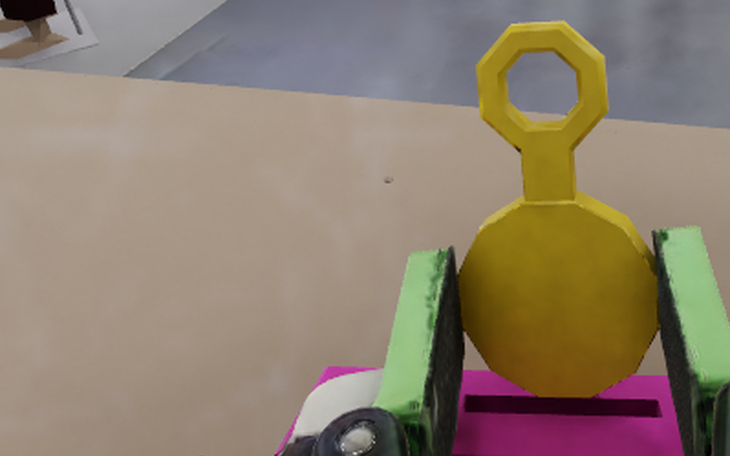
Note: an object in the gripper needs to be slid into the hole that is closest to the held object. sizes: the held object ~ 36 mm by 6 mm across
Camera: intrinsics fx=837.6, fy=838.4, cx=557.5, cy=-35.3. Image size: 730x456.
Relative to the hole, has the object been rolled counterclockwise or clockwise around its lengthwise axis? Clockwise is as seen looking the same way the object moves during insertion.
clockwise
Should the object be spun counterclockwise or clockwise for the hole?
Counterclockwise
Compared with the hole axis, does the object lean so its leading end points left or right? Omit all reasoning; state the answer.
right
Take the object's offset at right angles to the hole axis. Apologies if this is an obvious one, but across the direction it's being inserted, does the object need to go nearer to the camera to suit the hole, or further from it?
further
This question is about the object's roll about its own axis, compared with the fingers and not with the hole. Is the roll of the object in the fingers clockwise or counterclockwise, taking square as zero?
clockwise
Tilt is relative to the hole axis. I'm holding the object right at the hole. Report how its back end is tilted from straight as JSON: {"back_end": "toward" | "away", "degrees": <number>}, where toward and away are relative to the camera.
{"back_end": "toward", "degrees": 6.0}
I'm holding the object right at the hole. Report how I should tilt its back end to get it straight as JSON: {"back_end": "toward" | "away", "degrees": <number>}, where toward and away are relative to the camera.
{"back_end": "away", "degrees": 6.0}
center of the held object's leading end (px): (566, 389)
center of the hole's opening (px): (561, 405)
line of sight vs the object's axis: 59.5°
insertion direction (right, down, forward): [-0.04, 1.00, -0.04]
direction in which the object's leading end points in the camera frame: [0.08, 0.99, 0.06]
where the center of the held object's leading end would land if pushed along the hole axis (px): (565, 412)
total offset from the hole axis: 2.4 mm
